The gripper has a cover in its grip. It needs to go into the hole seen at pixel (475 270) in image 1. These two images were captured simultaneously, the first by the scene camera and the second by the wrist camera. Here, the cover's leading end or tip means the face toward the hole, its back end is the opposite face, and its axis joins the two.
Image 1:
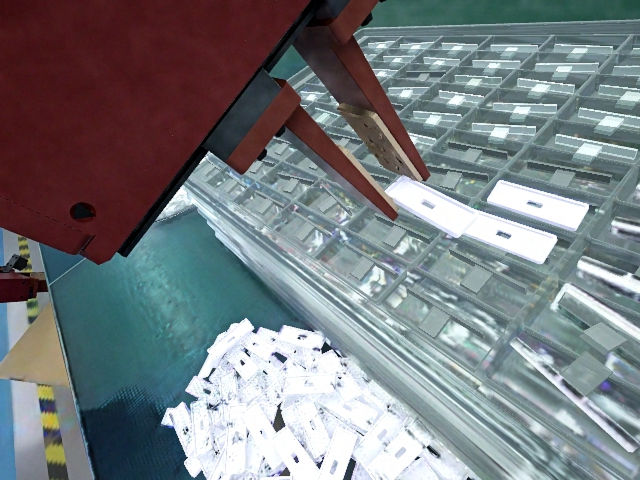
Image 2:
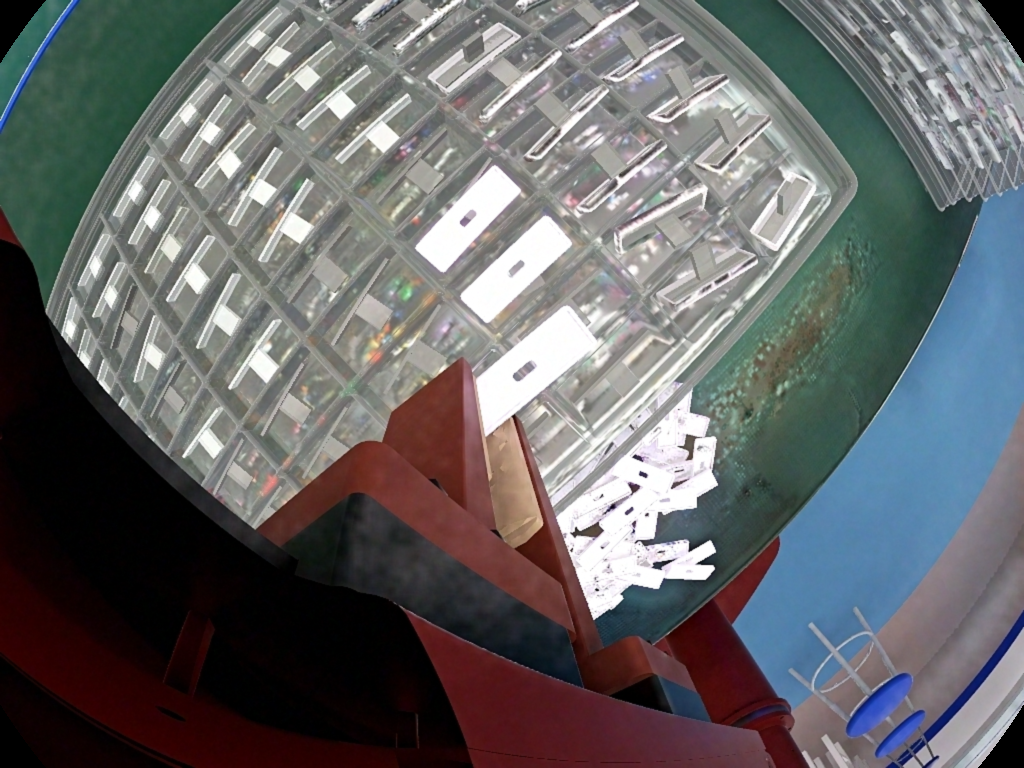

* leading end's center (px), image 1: (428, 206)
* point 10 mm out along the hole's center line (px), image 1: (475, 254)
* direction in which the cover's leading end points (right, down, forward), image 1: [0.34, 0.59, 0.74]
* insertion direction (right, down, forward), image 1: [0.32, 0.66, 0.68]
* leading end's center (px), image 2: (524, 370)
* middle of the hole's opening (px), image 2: (572, 317)
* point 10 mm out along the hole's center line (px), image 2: (577, 317)
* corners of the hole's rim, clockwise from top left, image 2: (498, 340), (595, 246), (643, 296), (548, 390)
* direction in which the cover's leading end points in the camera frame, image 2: [-0.08, -0.16, 0.98]
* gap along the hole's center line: 24.5 mm
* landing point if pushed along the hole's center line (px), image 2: (522, 361)
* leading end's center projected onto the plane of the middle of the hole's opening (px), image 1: (434, 247)
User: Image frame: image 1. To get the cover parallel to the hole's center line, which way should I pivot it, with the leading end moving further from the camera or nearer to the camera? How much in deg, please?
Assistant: 5.3° nearer
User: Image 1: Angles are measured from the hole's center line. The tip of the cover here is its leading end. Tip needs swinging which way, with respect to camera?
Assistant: Toward the camera.
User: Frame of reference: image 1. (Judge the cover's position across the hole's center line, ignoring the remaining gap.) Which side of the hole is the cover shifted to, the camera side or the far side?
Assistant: The far side, 13.1 mm.
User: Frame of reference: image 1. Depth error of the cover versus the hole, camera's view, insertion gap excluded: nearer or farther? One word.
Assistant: farther
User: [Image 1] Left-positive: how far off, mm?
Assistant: 15.0 mm
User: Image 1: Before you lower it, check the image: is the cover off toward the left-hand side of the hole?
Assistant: Yes
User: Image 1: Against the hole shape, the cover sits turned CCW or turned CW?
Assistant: CW
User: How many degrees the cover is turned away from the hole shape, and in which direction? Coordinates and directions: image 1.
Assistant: 5.2° clockwise
